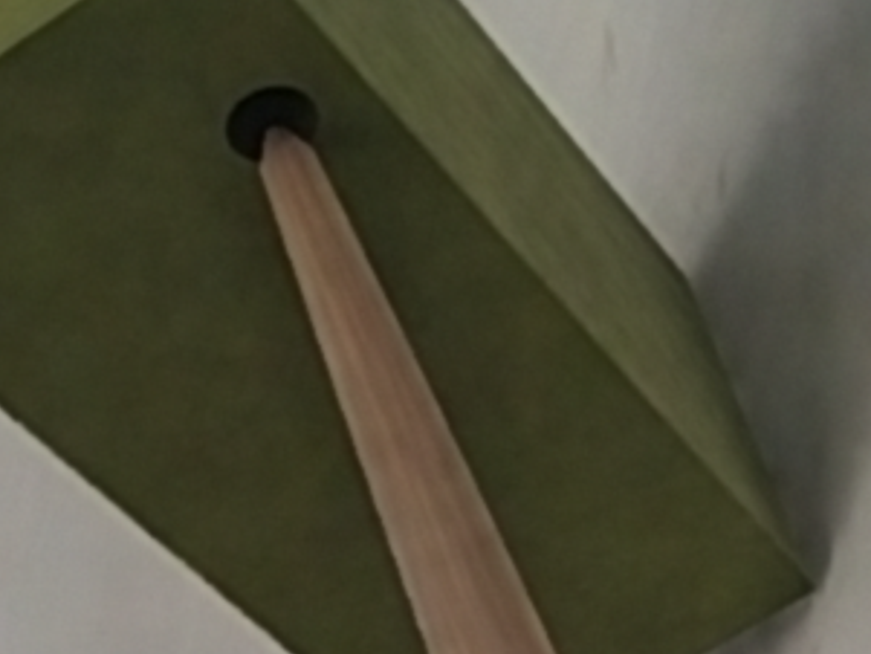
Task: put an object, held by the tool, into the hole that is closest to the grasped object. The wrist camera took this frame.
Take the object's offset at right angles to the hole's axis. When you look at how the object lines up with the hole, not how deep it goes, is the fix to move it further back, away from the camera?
No
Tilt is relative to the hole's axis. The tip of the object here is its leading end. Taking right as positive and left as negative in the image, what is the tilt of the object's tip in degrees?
-4°
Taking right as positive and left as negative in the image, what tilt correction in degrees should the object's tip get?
4°
